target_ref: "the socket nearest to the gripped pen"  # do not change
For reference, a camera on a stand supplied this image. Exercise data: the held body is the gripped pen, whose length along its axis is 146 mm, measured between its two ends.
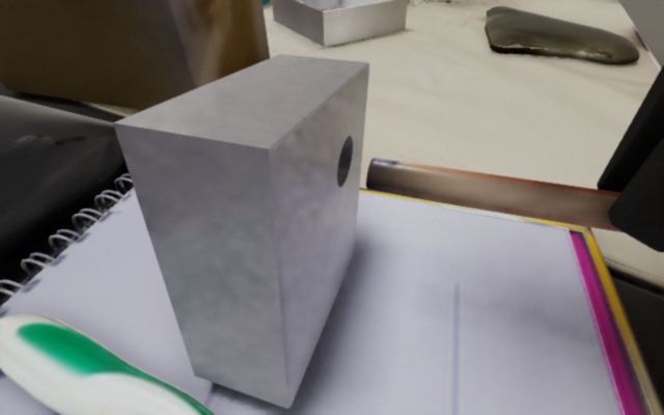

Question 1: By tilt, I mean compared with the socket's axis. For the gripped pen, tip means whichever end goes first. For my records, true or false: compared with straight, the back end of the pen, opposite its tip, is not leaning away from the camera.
True

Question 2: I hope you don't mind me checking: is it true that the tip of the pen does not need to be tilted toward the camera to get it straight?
No

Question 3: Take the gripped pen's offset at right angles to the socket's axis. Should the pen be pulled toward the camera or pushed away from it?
pulled

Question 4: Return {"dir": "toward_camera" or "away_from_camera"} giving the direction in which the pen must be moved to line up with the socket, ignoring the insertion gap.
{"dir": "toward_camera"}

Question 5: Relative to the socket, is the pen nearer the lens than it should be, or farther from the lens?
Farther

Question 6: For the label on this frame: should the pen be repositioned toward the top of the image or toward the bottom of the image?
Top
